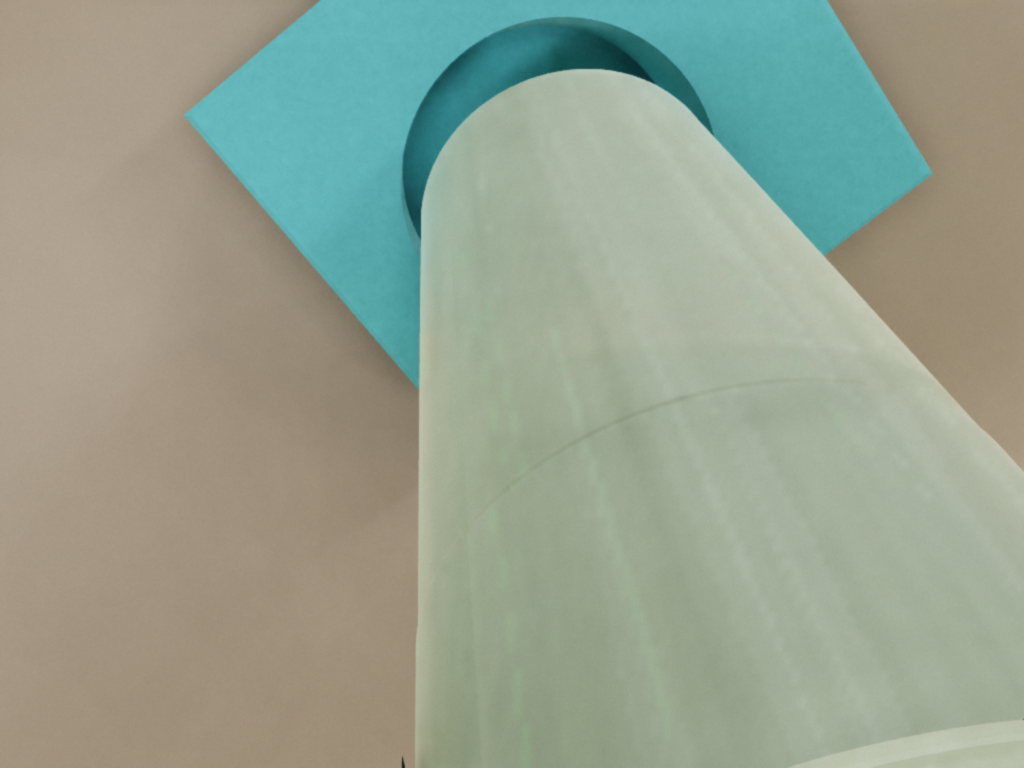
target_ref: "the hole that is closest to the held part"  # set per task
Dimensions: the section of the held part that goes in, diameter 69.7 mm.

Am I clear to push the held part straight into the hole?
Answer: No. Tilt the held part's back end 3° to the left and 22° toward the top of the picture, pivoting on its leading end. Move the held part 4.1 mm toward the top of the picture. Then push it straight in.
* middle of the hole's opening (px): (561,187)
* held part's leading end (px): (570,211)
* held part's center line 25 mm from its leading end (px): (593,273)
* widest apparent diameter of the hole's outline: 327 px
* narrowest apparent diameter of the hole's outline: 315 px
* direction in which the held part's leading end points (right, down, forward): [-0.14, -0.62, 0.77]

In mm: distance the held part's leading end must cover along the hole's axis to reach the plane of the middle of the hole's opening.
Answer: Can't tell exactly when looking along the axis: probably 8 to 32 mm. A side view would settle it.
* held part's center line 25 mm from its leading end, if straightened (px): (589,227)
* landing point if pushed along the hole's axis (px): (563,205)
